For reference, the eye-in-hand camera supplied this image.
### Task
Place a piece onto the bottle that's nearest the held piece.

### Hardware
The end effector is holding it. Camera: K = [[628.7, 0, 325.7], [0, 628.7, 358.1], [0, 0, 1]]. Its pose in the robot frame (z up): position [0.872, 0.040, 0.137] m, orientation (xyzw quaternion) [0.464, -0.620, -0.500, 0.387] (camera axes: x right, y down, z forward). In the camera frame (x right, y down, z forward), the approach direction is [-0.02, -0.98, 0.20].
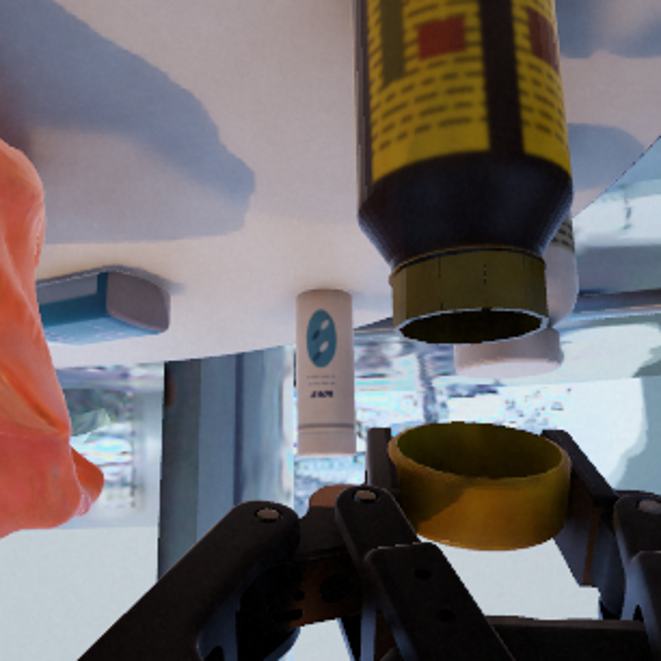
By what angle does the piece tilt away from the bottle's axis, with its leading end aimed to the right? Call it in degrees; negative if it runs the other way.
7

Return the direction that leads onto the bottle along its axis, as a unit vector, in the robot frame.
[0.00, 0.00, -1.00]

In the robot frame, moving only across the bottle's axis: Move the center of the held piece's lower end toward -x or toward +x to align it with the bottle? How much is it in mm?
+x, 3.9 mm

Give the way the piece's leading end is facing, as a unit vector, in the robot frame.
[0.39, -0.14, -0.91]

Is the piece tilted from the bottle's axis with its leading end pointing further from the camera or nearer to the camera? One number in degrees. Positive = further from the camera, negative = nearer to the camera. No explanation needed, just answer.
-23

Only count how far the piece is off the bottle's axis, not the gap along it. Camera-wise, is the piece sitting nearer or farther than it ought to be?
farther

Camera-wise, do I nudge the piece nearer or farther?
nearer

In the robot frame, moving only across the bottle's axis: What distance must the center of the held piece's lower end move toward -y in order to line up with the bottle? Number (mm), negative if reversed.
0.2

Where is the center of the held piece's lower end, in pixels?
(476, 445)

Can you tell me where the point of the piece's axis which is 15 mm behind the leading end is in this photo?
(472, 504)

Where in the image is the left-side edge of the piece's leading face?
(388, 438)

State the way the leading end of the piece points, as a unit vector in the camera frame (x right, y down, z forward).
[0.01, -0.98, -0.22]

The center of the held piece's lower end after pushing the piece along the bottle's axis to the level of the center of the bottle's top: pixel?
(469, 333)

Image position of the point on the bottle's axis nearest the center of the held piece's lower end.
(476, 444)
